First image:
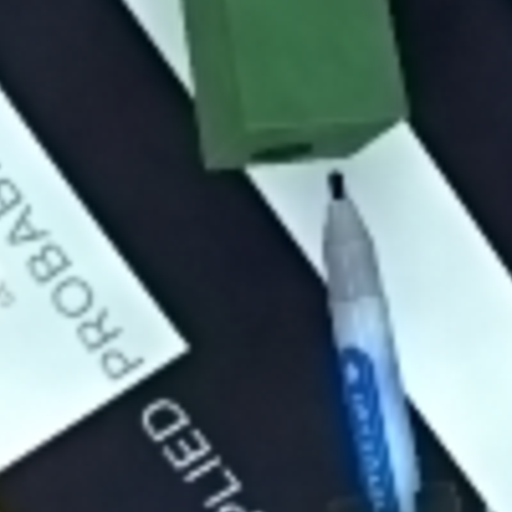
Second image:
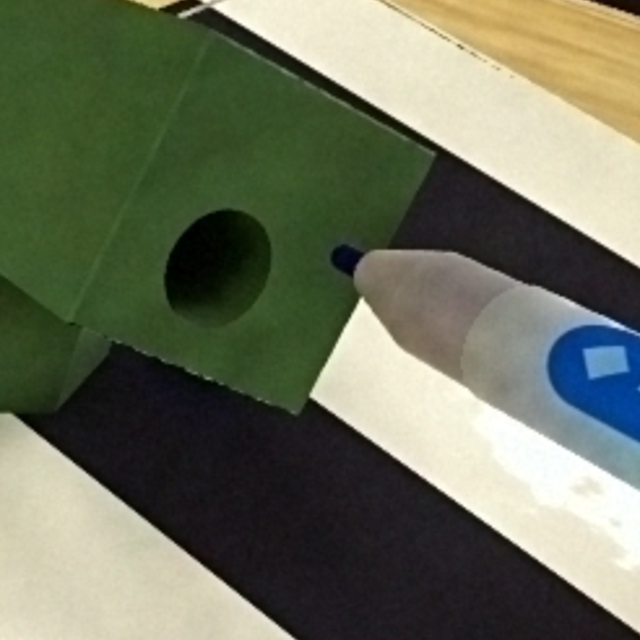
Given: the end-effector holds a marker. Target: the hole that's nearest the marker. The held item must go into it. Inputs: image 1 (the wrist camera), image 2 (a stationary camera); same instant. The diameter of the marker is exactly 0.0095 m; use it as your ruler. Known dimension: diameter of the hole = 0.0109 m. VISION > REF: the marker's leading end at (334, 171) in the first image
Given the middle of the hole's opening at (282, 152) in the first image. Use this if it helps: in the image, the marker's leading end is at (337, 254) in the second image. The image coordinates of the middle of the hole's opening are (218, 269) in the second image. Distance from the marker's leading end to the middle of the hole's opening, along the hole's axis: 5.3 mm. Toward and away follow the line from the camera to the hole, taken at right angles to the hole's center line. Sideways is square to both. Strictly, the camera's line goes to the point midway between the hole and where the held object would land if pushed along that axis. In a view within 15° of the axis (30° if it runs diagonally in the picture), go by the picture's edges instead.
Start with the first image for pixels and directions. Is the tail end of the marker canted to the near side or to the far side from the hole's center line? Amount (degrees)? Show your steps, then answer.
If it were straight, the marker would be seen about 79° from end-on
It's seen about 80° from end-on
Its tail end leans 80 - 79 = 1° to the far side, so its leading end points to the near side
Final answer: 1° to the far side
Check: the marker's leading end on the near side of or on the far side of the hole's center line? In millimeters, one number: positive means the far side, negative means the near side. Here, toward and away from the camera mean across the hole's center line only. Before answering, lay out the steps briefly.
The first image: leading end at (334, 171), hole at (282, 152)
The second image: leading end at (337, 254), hole at (218, 269)
Let g be the gap along the axis, d the offset away from the first image's camera, and s the offset to the right in the first image
s ≈ 8.2 mm
In the first image it looks 4.5 mm out along the axis: 0.98 g + 0.21 d = 4.5
In the second image it looks -6.2 mm across the axis (down is positive): 0.9 d - 0.43 s = -6.2
Solving: g = 5.2 mm, d = -3.0 mm
Final answer: -3.0
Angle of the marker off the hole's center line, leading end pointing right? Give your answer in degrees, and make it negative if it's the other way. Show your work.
Leading end at (334, 171)
50 mm back along its center line: (388, 464)
If it were straight, that would be at (385, 465)
The difference has a component of 3.7 px right
At about 6.06 px/mm, that's 3.7 / 6.06 = 0.6 mm
Its tail end leans asin(0.6 / 50) = 1° that way, so its leading end points left
Final answer: -1
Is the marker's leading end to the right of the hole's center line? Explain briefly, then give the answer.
Leading end at (334, 171), hole at (282, 152)
Gap along the axis ≈ 5.3 mm
Pushed straight in, it lands at (329, 140)
Its miss has a component of 47.8 px right
Scale that way ≈ 5.84 px/mm
Offset = 47.8 / 5.84 = 8.2 mm
Final answer: yes
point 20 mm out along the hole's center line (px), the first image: (301, 266)
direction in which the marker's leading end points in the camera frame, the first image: [-0.18, -0.97, 0.16]
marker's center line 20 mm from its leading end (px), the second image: (493, 335)
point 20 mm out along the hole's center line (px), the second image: (355, 348)
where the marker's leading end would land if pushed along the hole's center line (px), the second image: (302, 236)
